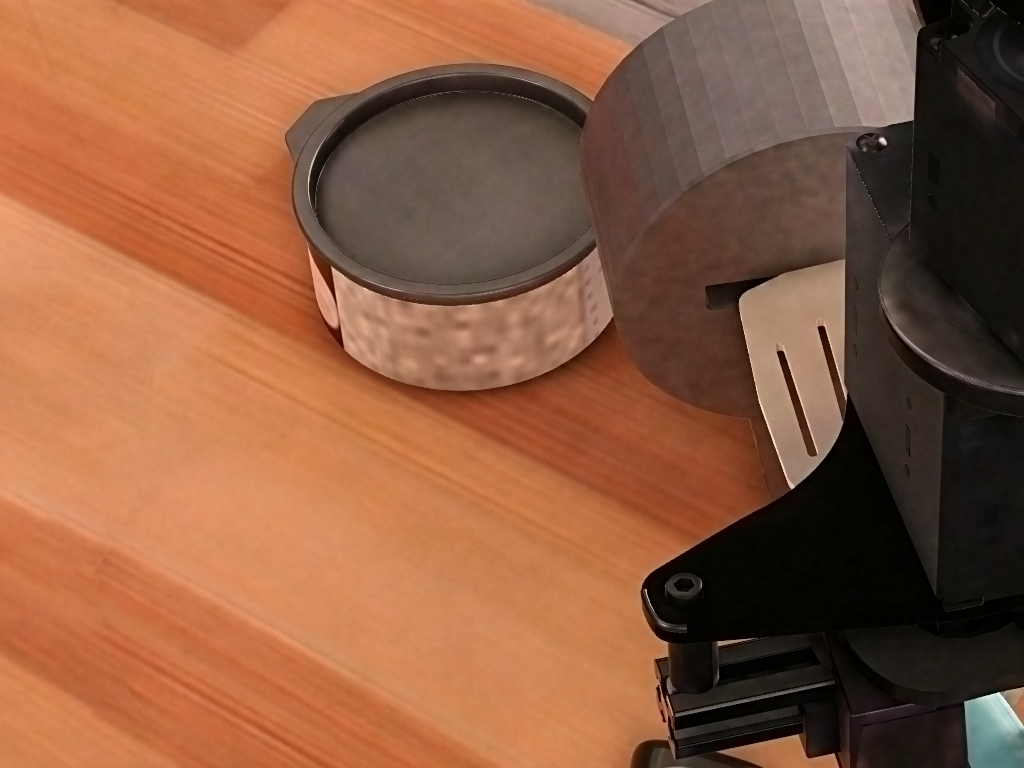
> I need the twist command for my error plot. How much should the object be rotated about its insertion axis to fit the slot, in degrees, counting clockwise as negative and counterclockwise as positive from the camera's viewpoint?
-6°
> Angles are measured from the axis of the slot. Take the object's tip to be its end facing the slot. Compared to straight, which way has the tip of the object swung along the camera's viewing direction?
Toward the camera
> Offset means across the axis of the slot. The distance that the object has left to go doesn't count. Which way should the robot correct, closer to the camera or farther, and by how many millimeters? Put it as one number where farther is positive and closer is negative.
+3.7 mm
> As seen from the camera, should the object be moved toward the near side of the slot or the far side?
far
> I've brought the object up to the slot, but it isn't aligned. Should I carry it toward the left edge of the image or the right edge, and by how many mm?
The left edge, 3.1 mm
